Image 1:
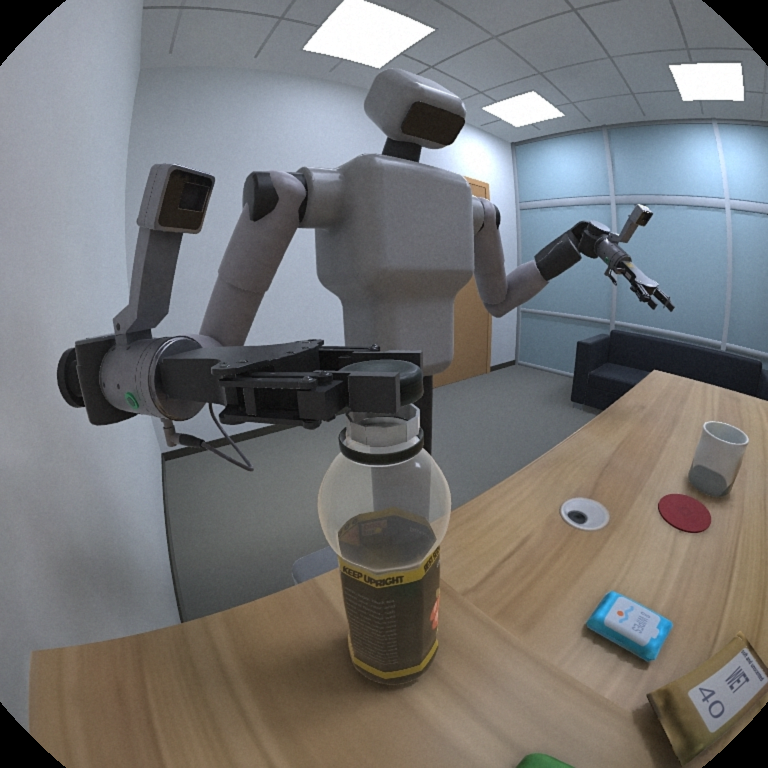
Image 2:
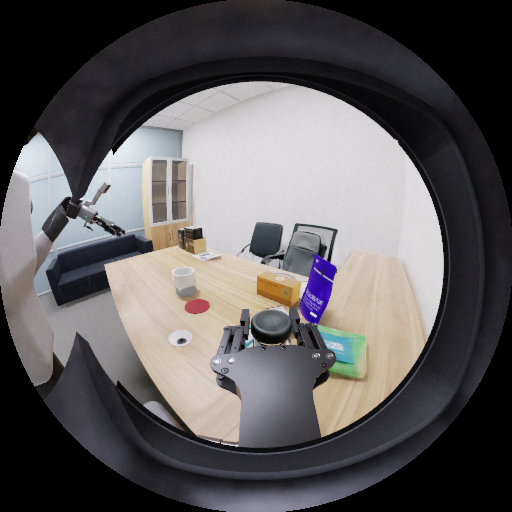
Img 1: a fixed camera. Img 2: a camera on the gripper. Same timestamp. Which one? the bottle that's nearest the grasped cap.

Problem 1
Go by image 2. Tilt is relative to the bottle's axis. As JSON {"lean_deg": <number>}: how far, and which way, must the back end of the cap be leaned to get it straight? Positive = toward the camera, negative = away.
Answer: {"lean_deg": -2}
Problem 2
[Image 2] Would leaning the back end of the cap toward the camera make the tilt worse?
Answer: Yes
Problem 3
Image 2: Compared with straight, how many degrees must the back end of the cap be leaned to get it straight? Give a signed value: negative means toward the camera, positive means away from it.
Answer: +2°
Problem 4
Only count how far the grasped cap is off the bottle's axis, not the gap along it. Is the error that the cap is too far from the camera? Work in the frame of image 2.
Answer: No
